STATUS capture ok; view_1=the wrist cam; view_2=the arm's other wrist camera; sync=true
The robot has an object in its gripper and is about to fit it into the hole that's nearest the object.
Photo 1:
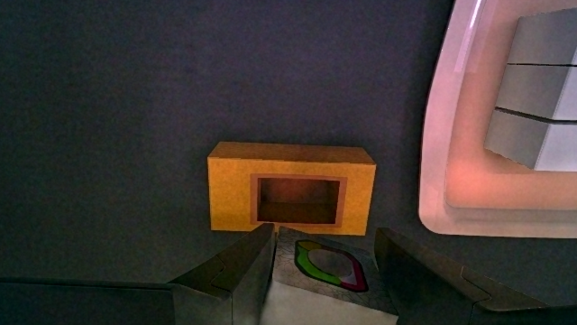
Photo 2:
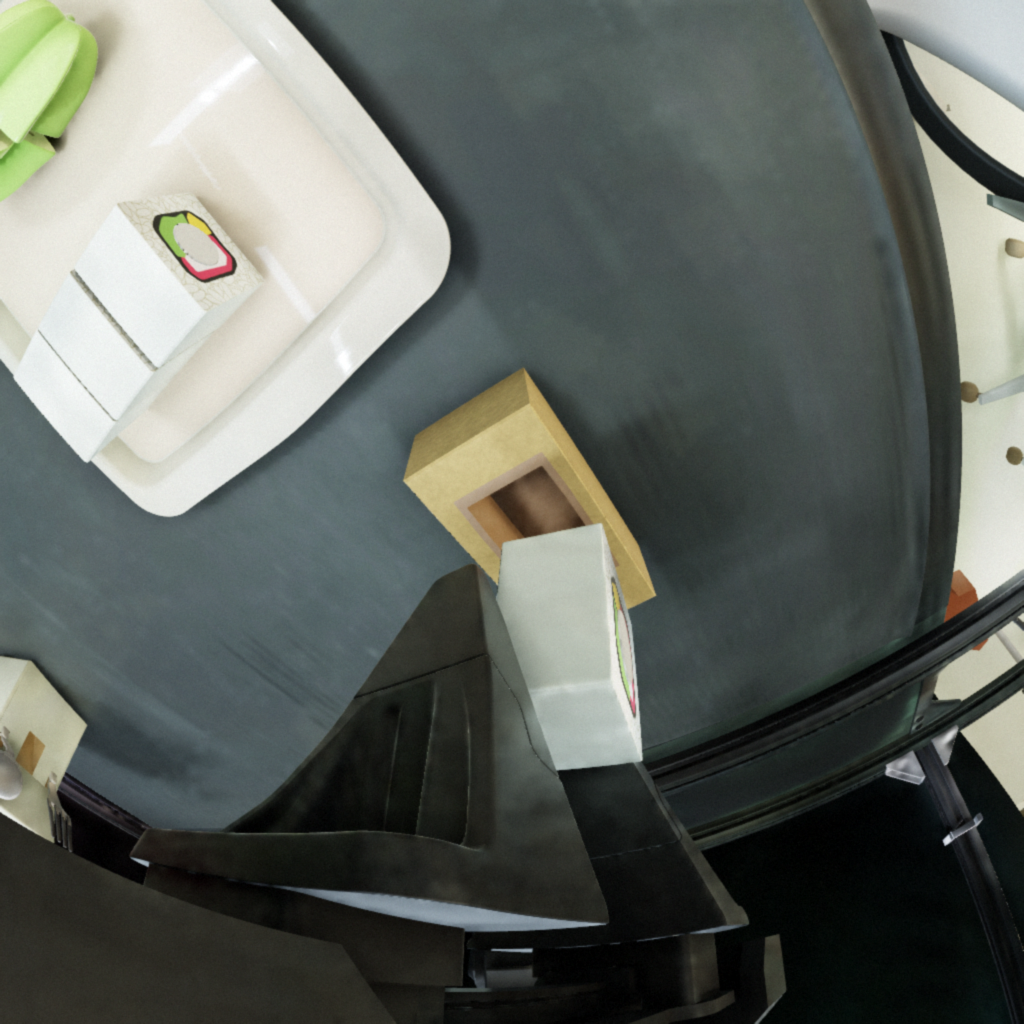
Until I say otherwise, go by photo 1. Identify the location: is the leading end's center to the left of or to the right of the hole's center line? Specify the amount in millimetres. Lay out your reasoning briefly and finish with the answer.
Leading end at (316, 260), hole at (297, 201)
Gap along the axis ≈ 33.6 mm
Pushed straight in, it lands at (309, 218)
Its miss has a component of 10.2 px to the right
Scale that way ≈ 1.94 px/mm
Offset = 10.2 / 1.94 = 5.3 mm
So: 5.3 mm right

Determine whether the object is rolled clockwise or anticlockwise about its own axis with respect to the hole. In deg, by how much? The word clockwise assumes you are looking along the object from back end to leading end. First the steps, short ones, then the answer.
Across its leading end, its midline runs from (272, 248) to (359, 273)
Matched to the hole, that would run from (270, 258) to (362, 263)
So it's rolled about 14° clockwise
So: 14° clockwise

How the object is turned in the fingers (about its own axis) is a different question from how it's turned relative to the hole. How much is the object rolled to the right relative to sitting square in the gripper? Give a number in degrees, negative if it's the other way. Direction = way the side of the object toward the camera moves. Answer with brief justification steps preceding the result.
Across its leading end, its midline runs from (272, 248) to (359, 273)
Square in the fingers, that would run from (270, 258) to (362, 263)
So it's rolled about 15° to the right
So: 15

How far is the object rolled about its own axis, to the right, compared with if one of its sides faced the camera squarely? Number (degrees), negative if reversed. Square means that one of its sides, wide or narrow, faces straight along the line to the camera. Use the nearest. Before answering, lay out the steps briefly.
Across its leading end, its midline runs from (272, 248) to (359, 273)
Square to the camera, that would run from (271, 265) to (362, 256)
So it's rolled about 24° to the right
So: 24

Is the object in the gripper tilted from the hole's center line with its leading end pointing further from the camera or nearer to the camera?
further

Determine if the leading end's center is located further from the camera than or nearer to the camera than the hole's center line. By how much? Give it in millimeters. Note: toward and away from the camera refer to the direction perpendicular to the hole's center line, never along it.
10.5 mm further

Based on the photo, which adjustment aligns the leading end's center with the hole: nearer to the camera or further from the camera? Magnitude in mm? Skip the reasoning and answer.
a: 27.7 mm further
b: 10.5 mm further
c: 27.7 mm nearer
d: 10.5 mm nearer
d

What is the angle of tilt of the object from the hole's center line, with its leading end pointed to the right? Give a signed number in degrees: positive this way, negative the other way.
1

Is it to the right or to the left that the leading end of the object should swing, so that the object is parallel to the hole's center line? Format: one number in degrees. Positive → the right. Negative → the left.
-1
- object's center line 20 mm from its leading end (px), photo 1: (320, 291)
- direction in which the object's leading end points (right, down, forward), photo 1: [0.03, -0.19, 0.98]
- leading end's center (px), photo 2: (573, 586)
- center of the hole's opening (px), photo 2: (541, 536)
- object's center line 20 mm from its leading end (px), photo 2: (574, 660)
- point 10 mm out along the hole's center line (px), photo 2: (544, 557)
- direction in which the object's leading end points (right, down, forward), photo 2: [0.06, -0.67, 0.74]
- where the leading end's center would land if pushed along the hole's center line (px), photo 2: (557, 504)
